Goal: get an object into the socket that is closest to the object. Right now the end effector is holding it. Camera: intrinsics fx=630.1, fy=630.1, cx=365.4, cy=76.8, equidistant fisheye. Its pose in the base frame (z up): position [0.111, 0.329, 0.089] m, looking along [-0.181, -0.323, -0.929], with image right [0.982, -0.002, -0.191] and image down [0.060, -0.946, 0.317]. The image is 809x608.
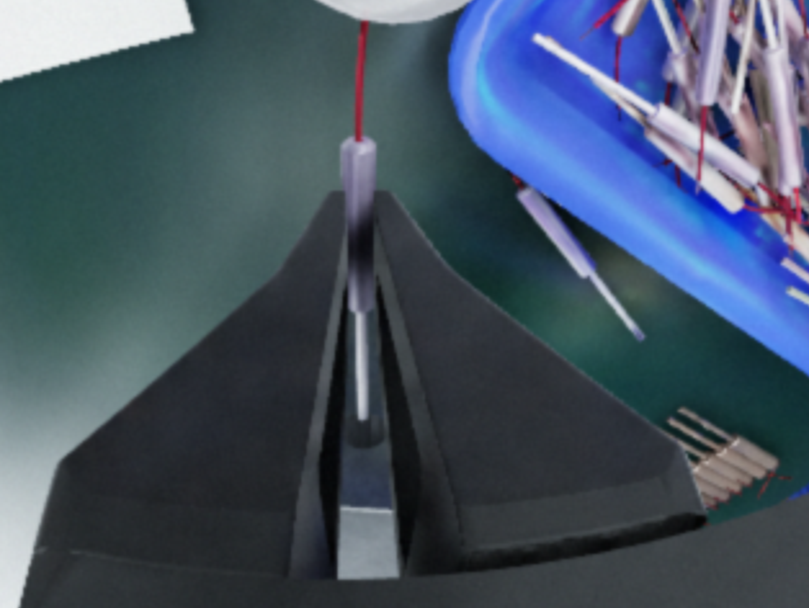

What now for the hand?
It's lined up and straight, so push it straight in.
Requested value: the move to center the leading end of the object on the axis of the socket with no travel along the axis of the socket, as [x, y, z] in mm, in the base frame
[-0.3, 0.0, -1.7]
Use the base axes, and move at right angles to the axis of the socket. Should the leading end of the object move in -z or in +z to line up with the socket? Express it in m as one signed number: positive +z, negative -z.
-0.0017
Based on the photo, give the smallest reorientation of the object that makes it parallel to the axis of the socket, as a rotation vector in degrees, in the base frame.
[-2, 0, 0]
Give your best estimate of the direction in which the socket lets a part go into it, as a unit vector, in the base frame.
[0.00, -1.00, 0.00]
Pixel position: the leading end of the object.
(362, 417)
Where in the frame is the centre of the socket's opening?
(363, 430)
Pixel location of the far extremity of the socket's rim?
(363, 412)
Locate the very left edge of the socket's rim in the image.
(338, 430)
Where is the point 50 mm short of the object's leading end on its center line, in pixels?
(359, 248)
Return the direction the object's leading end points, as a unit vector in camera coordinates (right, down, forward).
[0.01, 0.94, 0.35]
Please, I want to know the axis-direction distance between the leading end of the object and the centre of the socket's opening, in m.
0.0071 m
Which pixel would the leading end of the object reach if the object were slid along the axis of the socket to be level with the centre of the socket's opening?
(363, 435)
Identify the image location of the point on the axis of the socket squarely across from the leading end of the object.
(363, 412)
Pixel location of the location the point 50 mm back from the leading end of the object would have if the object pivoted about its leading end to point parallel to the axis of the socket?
(360, 244)
